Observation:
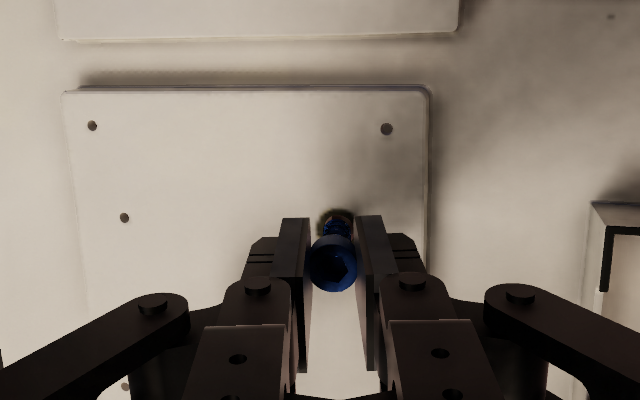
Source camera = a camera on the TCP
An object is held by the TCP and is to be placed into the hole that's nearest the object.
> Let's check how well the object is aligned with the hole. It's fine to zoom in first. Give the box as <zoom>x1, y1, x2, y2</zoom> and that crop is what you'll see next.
<zoom>280, 170, 380, 270</zoom>
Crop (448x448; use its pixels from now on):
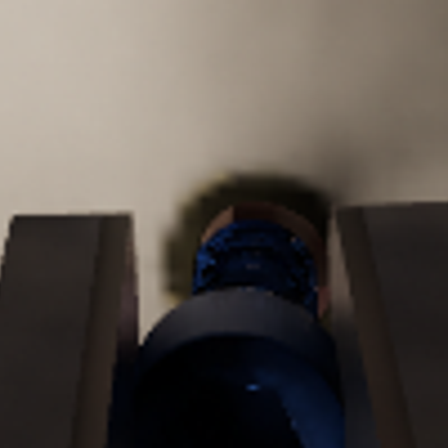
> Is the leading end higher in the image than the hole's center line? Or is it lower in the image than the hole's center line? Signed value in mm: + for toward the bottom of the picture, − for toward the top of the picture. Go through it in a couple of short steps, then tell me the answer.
Leading end at (255, 275), hole at (264, 272)
Gap along the axis ≈ 1.0 mm
Pushed straight in, it lands at (259, 270)
Its miss has a component of 1.3 px toward the top of the picture
Scale that way ≈ 14.81 px/mm
Offset = 1.3 / 14.81 = 0.1 mm
So: -0.1
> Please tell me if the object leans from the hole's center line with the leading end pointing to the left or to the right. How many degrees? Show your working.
Leading end at (255, 275)
20 mm back along its center line: (242, 388)
If it were straight, that would be at (176, 386)
The difference has a component of 64.2 px to the right
At about 17.17 px/mm, that's 64.2 / 17.17 = 3.7 mm
Its rear end leans asin(3.7 / 20) = 11° that way, so its leading end points to the left
So: 11 degrees left
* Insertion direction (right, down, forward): [0.25, -0.27, 0.93]
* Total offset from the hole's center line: 0.3 mm
